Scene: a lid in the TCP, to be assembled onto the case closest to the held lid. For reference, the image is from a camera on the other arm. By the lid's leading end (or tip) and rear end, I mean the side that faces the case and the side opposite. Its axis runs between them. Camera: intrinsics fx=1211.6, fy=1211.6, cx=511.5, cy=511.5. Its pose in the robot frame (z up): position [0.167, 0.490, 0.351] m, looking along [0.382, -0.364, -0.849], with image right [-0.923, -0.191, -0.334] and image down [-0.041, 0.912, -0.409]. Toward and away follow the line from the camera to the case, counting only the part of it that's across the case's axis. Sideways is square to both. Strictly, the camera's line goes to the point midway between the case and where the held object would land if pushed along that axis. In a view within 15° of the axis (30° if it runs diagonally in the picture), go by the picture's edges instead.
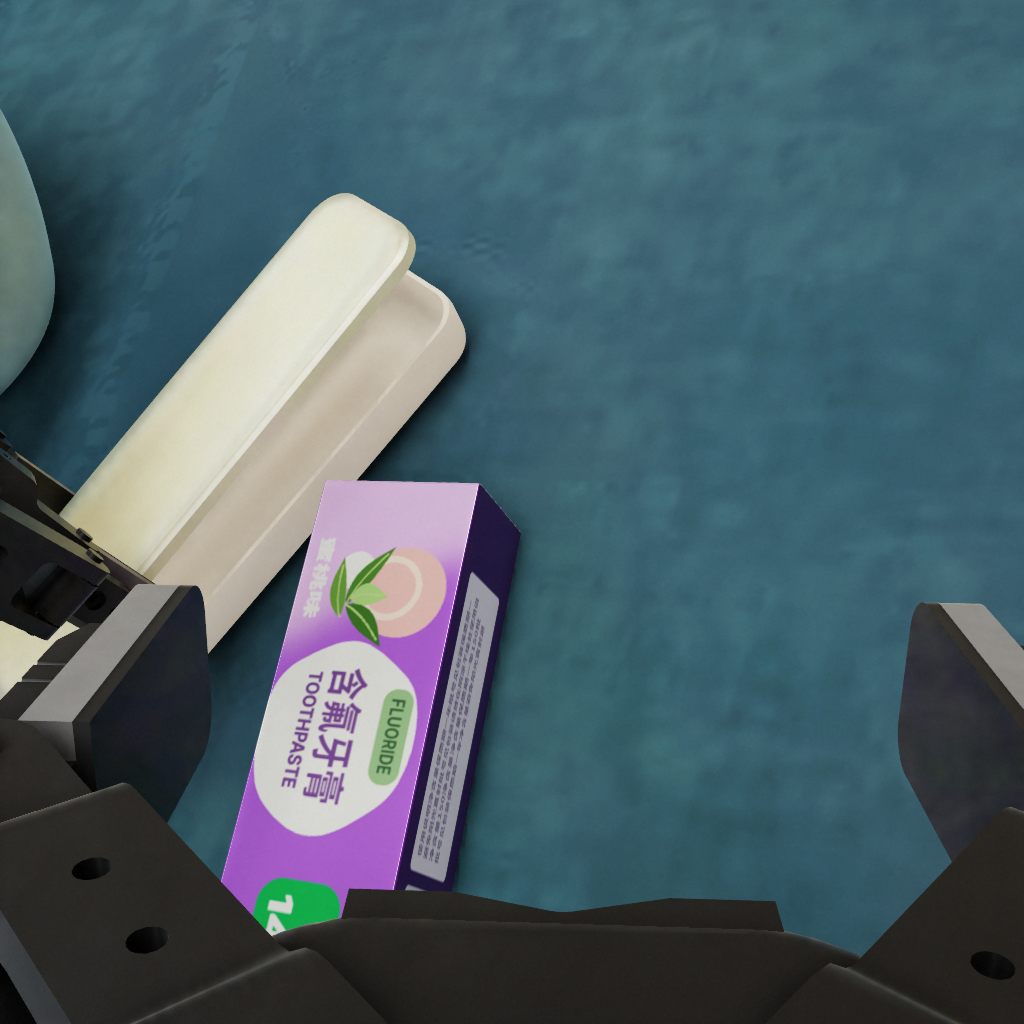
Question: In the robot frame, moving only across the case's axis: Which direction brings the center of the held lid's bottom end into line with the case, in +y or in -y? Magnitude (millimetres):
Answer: 0.1 mm -y
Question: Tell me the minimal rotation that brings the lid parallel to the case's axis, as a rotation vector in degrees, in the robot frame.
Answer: [-1, -9, 0]
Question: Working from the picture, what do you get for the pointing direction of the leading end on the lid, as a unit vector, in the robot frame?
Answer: [-0.15, 0.02, -0.99]
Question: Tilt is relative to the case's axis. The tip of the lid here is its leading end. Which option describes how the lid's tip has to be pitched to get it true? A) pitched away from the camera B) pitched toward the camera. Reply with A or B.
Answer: A
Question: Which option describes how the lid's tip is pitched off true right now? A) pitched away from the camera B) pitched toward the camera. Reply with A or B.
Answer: B
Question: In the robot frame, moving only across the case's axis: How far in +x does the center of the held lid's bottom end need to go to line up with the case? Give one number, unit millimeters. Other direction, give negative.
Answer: -0.3
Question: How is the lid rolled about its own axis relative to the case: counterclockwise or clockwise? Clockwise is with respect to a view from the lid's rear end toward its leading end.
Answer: clockwise
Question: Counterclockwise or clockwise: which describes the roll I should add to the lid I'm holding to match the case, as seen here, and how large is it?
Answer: Counterclockwise, 2°.
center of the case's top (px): (235, 484)
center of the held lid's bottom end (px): (191, 450)
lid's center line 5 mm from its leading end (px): (181, 443)
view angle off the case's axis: 42°
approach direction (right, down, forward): [0.33, 0.41, 0.85]
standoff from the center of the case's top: 26.5 mm
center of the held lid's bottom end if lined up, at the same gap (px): (192, 450)
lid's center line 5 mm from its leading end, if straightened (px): (183, 443)
